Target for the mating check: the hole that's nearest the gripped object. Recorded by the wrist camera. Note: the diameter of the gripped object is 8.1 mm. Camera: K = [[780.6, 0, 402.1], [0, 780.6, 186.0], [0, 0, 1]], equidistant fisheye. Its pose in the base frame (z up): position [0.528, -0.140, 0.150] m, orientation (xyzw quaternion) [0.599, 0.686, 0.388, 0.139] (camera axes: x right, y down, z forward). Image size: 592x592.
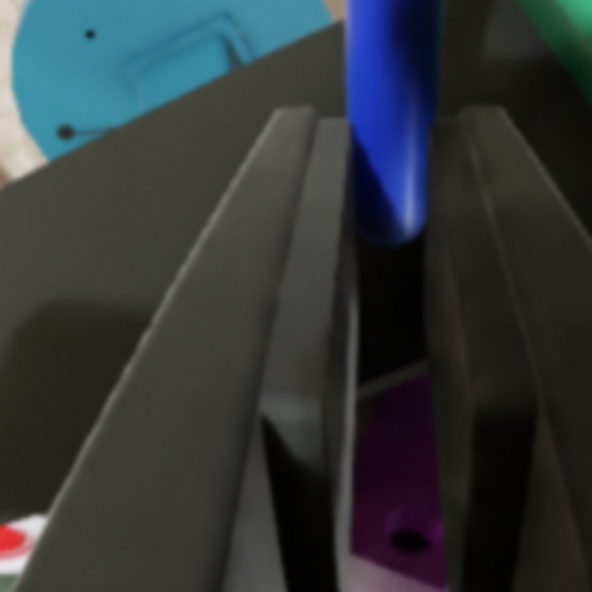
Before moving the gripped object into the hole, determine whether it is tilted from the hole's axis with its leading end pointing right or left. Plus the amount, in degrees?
0 deg
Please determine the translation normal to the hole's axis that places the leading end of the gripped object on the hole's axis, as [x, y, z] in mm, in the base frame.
[-1.2, 5.5, 4.4]
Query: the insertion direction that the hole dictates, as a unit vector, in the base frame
[0.98, 0.21, 0.00]
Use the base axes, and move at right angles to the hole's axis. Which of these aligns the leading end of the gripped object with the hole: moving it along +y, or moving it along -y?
+y
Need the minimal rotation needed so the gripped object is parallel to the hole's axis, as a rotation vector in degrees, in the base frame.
[0, 0, 0]
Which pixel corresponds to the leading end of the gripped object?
[387, 226]
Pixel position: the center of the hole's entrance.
[411, 528]
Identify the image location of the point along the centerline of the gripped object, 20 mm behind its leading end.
[392, 75]
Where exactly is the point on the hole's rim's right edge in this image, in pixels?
[438, 530]
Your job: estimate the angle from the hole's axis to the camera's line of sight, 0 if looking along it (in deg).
19 deg
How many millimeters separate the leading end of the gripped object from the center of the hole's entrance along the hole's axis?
87.9 mm
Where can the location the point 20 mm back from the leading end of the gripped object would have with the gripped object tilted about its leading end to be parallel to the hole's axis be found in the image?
[392, 75]
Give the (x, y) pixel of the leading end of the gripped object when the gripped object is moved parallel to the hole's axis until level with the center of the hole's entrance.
[377, 515]
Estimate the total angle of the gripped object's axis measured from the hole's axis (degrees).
0 deg
